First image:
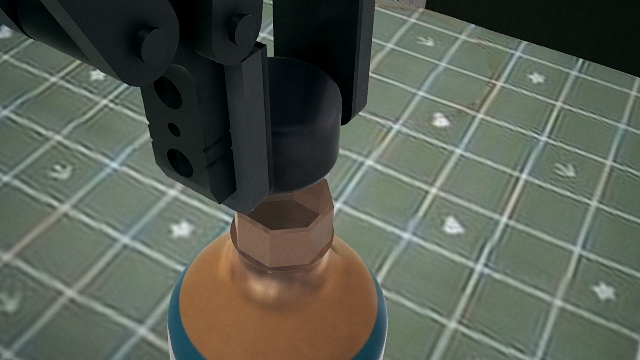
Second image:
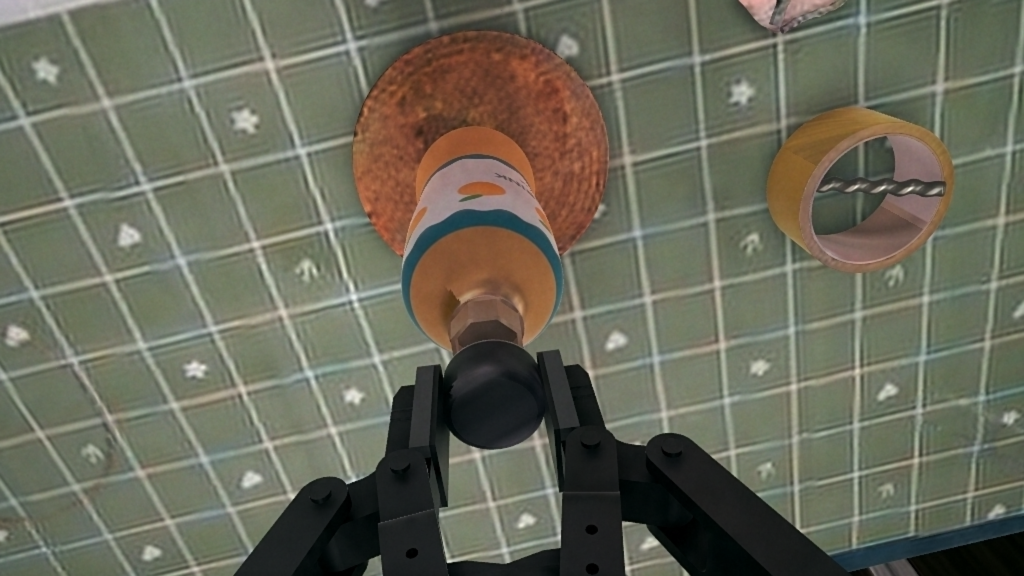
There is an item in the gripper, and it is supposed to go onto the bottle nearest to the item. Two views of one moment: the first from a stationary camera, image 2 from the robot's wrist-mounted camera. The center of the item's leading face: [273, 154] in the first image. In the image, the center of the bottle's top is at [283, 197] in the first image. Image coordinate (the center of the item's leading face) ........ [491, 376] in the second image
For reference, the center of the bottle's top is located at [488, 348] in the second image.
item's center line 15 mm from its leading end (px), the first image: [271, 100]
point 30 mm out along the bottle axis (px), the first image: [287, 97]
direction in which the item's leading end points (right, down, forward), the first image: [-0.02, 0.74, 0.67]
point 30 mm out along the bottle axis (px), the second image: [492, 401]
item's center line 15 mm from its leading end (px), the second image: [494, 408]
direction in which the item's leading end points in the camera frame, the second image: [-0.07, -0.49, 0.87]
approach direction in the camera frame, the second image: [-0.07, -0.43, 0.90]
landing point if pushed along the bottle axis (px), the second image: [490, 356]
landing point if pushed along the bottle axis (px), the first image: [272, 192]
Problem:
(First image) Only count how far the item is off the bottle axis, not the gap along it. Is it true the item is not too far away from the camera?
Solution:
No
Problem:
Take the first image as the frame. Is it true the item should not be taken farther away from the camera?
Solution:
Yes
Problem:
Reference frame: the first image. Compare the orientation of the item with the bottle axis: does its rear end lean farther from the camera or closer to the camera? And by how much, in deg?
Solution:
farther, 3°
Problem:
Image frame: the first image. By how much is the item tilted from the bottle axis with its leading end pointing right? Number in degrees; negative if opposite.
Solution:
3
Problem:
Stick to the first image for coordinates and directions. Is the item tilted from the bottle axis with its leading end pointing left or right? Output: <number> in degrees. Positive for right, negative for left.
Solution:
3
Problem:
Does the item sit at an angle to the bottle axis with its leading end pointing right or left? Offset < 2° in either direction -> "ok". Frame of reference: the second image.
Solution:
ok
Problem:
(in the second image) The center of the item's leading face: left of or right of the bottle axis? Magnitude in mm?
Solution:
right, 0.5 mm
